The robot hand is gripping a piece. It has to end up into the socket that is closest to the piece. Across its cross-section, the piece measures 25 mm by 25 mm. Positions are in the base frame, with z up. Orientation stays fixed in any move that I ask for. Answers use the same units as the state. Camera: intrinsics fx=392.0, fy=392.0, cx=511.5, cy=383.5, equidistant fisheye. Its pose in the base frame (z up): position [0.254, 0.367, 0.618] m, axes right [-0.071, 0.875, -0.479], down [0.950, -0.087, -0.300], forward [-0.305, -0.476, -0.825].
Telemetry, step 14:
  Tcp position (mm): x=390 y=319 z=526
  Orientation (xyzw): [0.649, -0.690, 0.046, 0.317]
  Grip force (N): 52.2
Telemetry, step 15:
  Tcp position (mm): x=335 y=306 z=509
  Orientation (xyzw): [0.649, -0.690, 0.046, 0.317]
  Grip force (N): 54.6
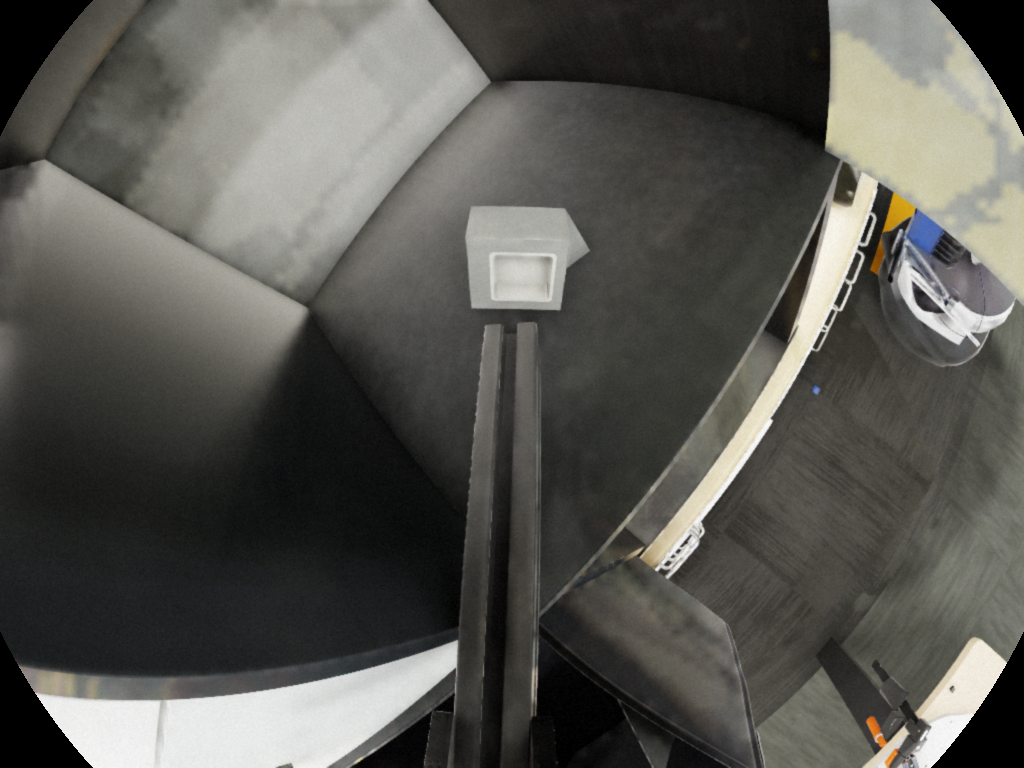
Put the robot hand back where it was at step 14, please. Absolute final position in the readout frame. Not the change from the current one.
x=390 y=319 z=526
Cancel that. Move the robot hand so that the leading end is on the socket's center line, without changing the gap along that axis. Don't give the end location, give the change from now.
x=-5 y=11 z=13
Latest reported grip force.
54.6 N
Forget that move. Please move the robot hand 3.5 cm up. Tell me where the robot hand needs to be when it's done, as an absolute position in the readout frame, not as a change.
x=335 y=306 z=544
